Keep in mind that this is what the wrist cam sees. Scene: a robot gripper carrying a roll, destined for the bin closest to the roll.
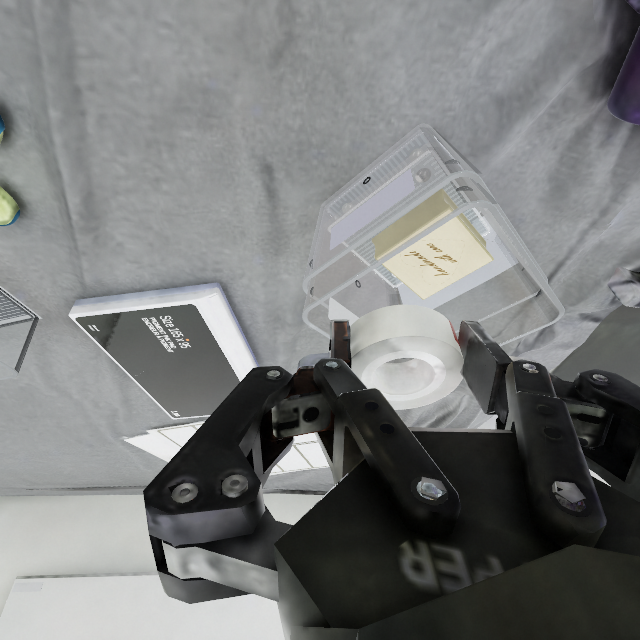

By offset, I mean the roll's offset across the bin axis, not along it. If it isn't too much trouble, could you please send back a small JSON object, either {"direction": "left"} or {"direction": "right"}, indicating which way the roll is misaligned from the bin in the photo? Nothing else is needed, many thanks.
{"direction": "left"}
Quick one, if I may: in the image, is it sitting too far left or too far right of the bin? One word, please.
left
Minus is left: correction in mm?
20.1 mm
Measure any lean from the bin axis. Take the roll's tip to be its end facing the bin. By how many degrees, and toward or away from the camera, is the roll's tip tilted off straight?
6 degrees, away from the camera.
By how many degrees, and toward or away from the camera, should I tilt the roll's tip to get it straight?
6 degrees, toward the camera.
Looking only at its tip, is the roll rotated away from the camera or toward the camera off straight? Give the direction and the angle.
Away from the camera, 6°
